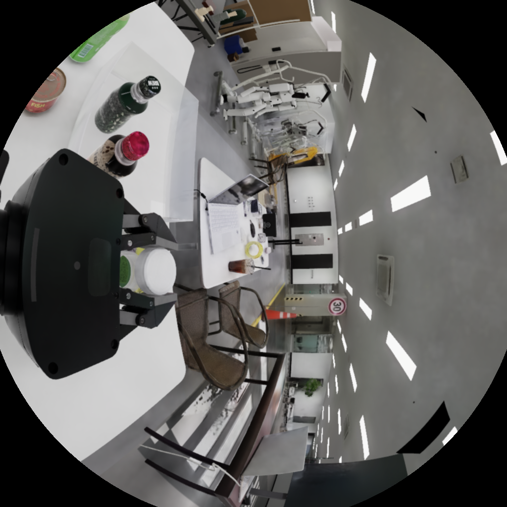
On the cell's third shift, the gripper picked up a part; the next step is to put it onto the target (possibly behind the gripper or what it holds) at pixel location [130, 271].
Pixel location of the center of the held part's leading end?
(152, 271)

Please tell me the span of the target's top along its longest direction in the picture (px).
41 px

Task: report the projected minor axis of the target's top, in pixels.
31 px

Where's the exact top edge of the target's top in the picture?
(130, 251)

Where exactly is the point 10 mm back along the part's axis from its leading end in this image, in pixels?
(160, 271)

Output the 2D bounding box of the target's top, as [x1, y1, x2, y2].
[113, 251, 144, 292]

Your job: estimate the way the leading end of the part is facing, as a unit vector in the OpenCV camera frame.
[-0.96, 0.03, 0.28]

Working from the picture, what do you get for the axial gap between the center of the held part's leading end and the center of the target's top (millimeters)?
18 mm

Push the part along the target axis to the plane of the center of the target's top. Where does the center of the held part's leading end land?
(139, 270)

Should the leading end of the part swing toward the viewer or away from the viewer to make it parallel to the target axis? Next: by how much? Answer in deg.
Away, 1°

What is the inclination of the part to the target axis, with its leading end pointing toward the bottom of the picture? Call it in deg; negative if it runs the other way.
0

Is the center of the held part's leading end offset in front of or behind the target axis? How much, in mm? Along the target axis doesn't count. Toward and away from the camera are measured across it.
Behind, 11 mm
